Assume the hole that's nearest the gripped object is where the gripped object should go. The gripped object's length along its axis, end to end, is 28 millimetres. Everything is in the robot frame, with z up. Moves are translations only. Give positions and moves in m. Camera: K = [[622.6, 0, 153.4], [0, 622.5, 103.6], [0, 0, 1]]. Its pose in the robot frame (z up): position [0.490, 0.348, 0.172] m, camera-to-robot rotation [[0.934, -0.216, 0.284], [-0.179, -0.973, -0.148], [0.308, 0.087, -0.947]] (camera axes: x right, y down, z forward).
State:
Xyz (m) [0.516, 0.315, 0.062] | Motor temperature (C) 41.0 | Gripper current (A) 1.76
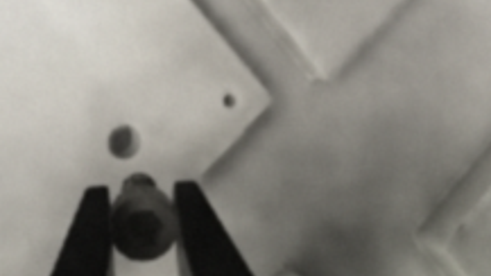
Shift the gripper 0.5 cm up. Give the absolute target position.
[0.516, 0.315, 0.067]

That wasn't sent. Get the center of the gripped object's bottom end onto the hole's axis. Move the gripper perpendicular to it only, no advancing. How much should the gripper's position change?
[0.005, 0.007, 0.000]
